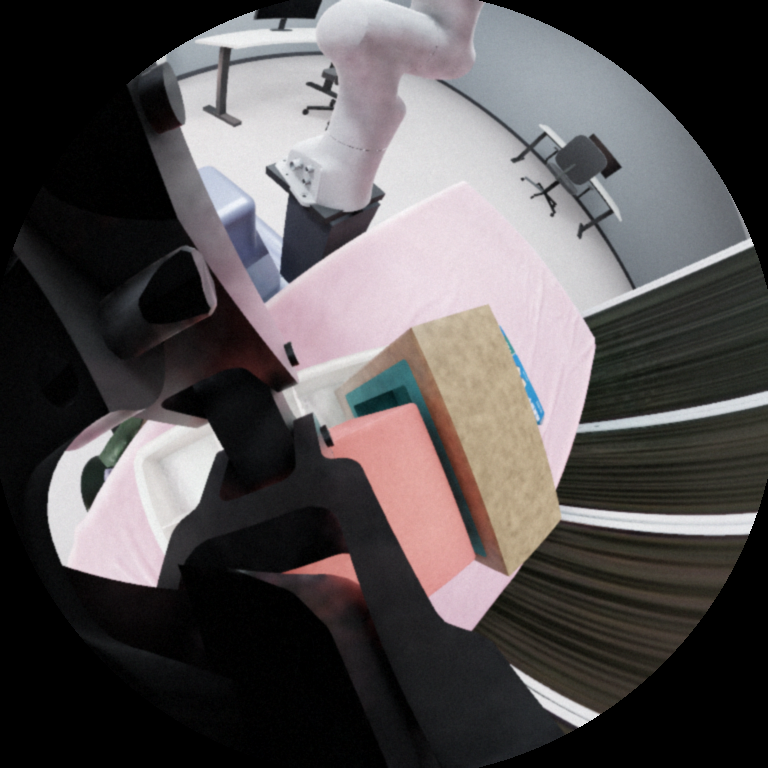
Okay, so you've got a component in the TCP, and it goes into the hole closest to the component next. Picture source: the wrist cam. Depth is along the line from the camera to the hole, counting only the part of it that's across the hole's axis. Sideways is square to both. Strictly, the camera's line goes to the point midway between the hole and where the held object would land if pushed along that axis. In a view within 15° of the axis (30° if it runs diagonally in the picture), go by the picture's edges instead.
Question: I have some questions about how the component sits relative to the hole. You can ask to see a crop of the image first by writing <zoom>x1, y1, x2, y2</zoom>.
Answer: <zoom>310, 330, 690, 710</zoom>
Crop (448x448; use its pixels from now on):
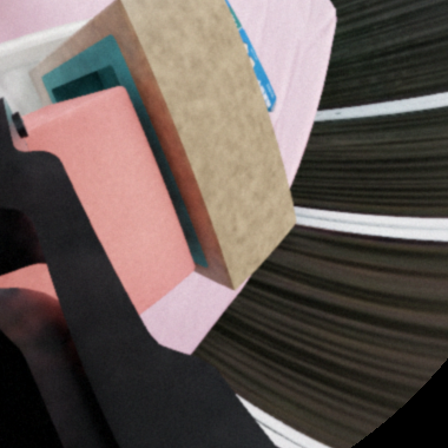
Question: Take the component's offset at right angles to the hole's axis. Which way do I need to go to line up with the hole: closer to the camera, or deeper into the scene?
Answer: Deeper into the scene.
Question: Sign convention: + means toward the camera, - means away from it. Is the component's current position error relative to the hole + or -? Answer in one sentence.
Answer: The error is +.
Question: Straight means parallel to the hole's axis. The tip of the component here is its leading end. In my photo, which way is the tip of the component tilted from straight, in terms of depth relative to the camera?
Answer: Away from the camera
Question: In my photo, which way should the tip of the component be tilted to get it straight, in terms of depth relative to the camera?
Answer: Toward the camera
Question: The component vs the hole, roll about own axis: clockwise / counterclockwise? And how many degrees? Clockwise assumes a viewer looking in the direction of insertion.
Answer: 0 degrees
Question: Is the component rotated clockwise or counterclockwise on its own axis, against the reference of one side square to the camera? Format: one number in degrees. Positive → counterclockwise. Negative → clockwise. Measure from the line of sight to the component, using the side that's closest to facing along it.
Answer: -20
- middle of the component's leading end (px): (111, 176)
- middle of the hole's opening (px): (107, 157)
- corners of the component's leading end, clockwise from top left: (49, 104), (126, 83), (198, 267), (103, 225)
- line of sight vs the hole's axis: 70 degrees
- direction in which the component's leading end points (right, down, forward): [0.82, -0.33, 0.47]
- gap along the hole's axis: 0.55 cm
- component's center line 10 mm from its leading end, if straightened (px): (90, 188)
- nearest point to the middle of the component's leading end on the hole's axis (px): (97, 163)
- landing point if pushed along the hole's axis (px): (123, 169)
